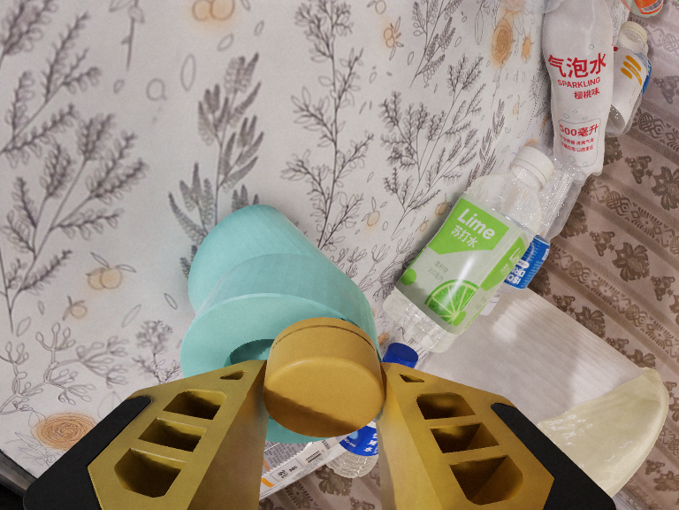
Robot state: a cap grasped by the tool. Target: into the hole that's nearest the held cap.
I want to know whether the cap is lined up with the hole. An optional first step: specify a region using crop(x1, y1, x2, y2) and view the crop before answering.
crop(140, 100, 550, 510)
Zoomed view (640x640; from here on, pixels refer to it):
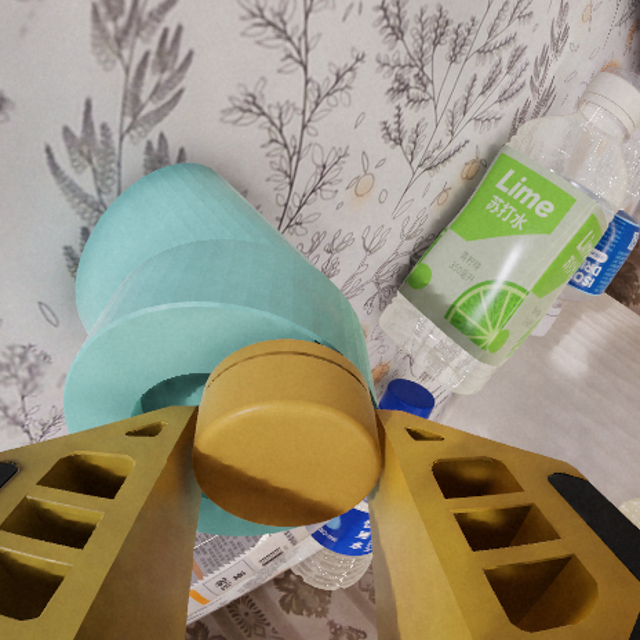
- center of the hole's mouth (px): [217, 444]
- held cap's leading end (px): [286, 407]
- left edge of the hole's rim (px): [129, 430]
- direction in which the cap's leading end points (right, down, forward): [-0.04, -0.40, 0.92]
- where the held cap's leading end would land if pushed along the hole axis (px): [286, 396]

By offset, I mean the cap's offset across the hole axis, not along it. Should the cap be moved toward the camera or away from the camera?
away from the camera

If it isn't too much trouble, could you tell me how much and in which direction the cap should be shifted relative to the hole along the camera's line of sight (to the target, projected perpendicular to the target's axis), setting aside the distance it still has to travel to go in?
14.6 mm away from the camera

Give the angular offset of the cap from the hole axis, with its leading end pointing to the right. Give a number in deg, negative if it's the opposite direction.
-1

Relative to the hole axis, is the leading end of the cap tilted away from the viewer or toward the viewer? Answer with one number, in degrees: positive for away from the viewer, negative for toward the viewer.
0
